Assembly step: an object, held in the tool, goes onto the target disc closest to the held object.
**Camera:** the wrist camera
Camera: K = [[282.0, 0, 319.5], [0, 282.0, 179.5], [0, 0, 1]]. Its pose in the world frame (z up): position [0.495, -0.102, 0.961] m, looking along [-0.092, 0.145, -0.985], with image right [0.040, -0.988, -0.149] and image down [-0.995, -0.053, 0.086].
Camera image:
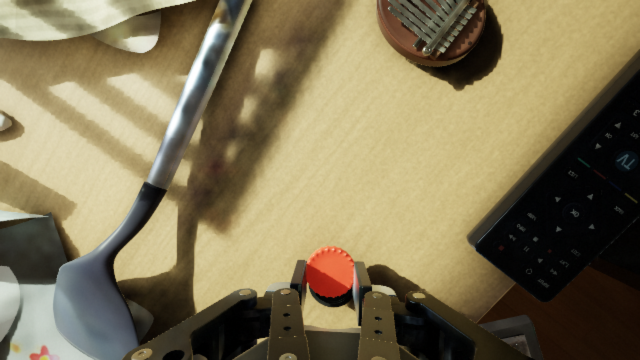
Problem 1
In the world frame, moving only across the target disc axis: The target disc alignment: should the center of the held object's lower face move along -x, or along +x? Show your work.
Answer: Move right ≈ 3.2 mm, along [-0.20, -0.98, 0.00]
Move to the far side ≈ 12.7 mm, along [-0.98, 0.20, 0.00]
x: 3.2 × -0.2 + 12.7 × -0.98 = -13.1 mm
So: -x

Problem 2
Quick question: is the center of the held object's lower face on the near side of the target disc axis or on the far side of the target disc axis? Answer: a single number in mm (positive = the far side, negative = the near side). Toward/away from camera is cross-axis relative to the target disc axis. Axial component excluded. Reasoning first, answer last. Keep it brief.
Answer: Leading end at (330, 269), target disc at (331, 284)
Gap along the axis ≈ 5.7 mm
Pushed straight on, it lands at (331, 265)
Its miss has a component of 18.2 px to the near side
Scale that way ≈ 1.43 px/mm
Offset = 18.2 / 1.43 = 12.7 mm
So: -12.7

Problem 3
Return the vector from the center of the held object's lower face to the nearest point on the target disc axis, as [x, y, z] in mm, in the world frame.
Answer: [-13.1, -0.7, 0.0]

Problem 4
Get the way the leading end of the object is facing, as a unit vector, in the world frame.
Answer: [0.00, 0.12, -0.99]

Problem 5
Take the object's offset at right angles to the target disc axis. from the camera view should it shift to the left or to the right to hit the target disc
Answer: to the right

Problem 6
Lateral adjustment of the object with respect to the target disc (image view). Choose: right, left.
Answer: Right

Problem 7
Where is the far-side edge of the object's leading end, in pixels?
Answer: (324, 292)

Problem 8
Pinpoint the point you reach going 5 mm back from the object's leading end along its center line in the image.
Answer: (330, 272)

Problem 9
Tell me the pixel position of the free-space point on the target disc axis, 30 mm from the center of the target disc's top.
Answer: (326, 308)

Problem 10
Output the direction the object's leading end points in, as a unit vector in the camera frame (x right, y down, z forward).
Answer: [0.03, -0.09, 1.00]

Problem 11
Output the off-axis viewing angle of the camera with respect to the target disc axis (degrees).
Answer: 26°

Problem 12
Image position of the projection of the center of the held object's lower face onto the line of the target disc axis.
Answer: (330, 288)

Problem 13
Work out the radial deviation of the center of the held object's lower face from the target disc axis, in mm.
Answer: 13.1 mm
